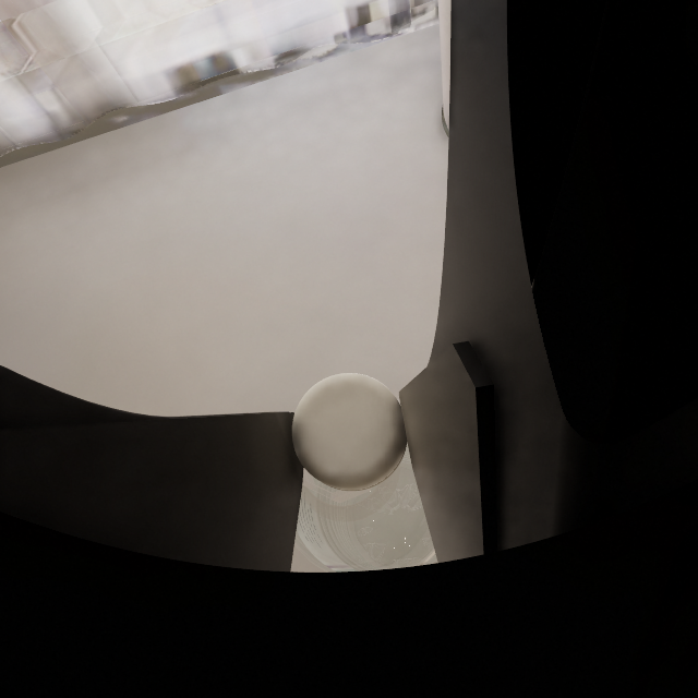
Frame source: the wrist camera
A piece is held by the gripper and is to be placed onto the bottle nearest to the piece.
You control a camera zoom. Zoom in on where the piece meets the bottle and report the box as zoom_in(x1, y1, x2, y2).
zoom_in(250, 290, 480, 520)
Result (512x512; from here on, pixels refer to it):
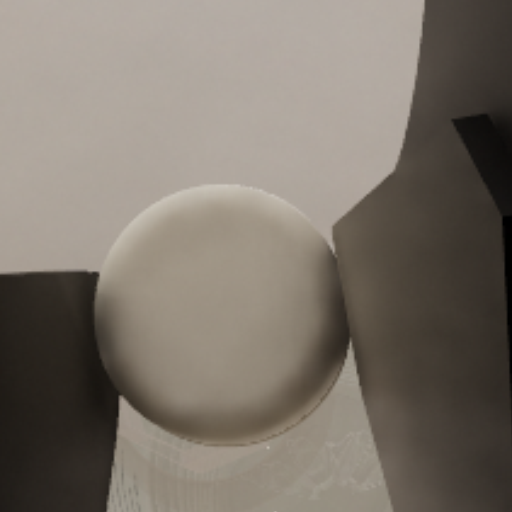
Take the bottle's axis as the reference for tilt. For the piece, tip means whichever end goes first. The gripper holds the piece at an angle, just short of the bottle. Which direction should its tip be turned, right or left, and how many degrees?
Right, 4 degrees
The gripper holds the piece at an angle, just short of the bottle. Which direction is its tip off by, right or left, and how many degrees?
Left, 4 degrees
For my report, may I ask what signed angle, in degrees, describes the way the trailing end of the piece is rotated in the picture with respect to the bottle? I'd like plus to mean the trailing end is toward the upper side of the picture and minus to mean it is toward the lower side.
-6°
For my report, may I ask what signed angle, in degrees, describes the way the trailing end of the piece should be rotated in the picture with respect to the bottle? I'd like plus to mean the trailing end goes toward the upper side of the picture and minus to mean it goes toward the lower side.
+6°
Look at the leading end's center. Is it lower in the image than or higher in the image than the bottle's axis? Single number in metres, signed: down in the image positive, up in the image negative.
-0.0041
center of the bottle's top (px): (189, 362)
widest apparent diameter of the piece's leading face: 245 px
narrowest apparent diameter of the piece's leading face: 239 px
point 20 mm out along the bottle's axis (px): (145, 322)
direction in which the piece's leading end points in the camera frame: [0.13, 0.32, 0.94]
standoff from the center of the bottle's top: 0.0031 m
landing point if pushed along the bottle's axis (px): (234, 326)
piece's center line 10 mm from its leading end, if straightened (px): (211, 298)
